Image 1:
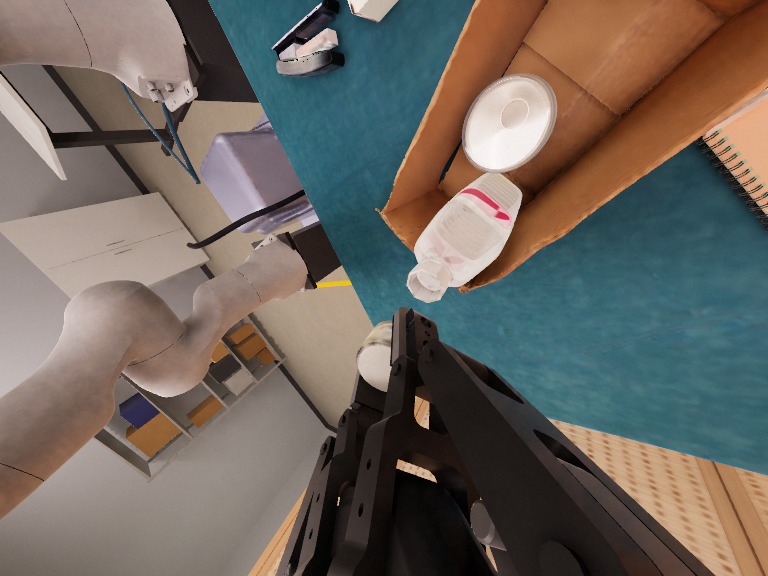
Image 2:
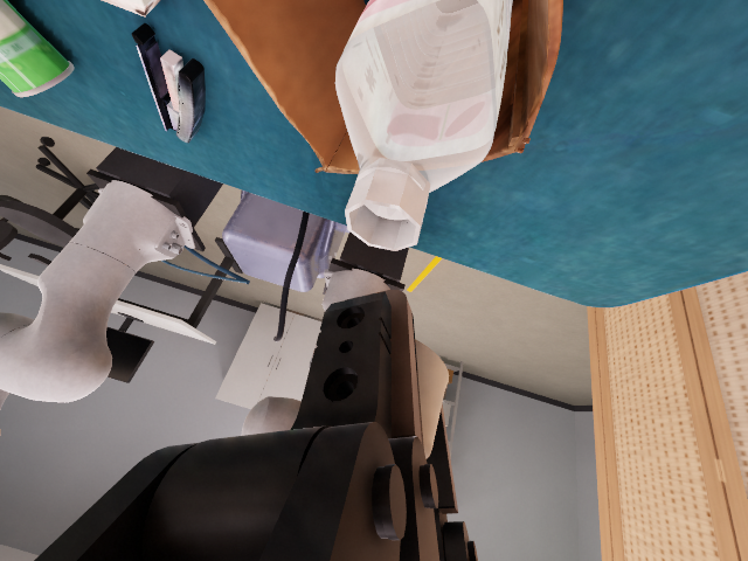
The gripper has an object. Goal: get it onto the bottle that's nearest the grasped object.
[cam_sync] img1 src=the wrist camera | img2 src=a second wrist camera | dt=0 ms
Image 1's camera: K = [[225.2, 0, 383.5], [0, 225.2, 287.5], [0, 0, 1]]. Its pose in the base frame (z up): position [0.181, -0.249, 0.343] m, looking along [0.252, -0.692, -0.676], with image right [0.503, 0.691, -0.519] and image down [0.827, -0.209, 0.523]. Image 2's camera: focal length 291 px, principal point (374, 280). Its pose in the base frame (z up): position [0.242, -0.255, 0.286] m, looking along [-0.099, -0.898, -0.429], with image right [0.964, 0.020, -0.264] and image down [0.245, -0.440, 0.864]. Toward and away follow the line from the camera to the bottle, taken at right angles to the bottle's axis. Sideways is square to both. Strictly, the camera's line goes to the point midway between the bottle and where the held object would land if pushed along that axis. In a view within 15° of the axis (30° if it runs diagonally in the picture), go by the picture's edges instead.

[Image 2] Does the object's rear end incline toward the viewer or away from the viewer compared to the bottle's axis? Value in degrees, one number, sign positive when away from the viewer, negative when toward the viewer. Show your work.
If it were straight, the object would be seen about 79° from end-on
It's seen about 62° from end-on
Its rear end leans 79 - 62 = 17° toward the viewer, so its leading end points away from the viewer
Final answer: -17
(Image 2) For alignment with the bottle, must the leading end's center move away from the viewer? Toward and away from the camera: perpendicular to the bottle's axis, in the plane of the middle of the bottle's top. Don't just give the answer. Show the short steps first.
Image 2: leading end at (393, 362), bottle at (381, 228)
Image 1: leading end at (395, 345), bottle at (424, 286)
Let g be the gap along the axis, d the offset away from image 2's camera, and s the offset to the right in image 2
s ≈ 14.8 mm
In image 2 it looks 35.9 mm out along the axis: 0.81 g + 0.58 d - 0.05 s = 35.9
In image 1 it looks 7.6 mm across the axis (right is positive): -0.55 d + 0.83 s = 7.6
Solving: g = 39.1 mm, d = 8.5 mm
Final answer: no
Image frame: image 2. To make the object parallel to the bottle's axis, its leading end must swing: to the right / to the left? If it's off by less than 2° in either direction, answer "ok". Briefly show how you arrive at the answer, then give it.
Leading end at (393, 362)
10 mm back along its center line: (381, 393)
If it were straight, that would be at (385, 397)
The difference has a component of 4.8 px to the left
At about 3.64 px/mm, that's 4.8 / 3.64 = 1.3 mm
Its rear end leans asin(1.3 / 10) = 7° that way, so its leading end points to the right
Final answer: left
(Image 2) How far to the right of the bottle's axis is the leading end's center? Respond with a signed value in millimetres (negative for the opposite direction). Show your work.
Leading end at (393, 362), bottle at (381, 228)
Gap along the axis ≈ 39.2 mm
Pushed straight on, it lands at (419, 253)
Its miss has a component of 43.3 px to the right
Scale that way ≈ 2.94 px/mm
Offset = 43.3 / 2.94 = 14.7 mm
Final answer: 14.7
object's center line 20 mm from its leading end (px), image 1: (383, 367)
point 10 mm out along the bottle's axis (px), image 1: (417, 294)
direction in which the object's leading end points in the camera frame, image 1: [0.35, -0.34, 0.87]
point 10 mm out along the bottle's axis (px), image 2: (373, 253)
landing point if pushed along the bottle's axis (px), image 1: (422, 306)
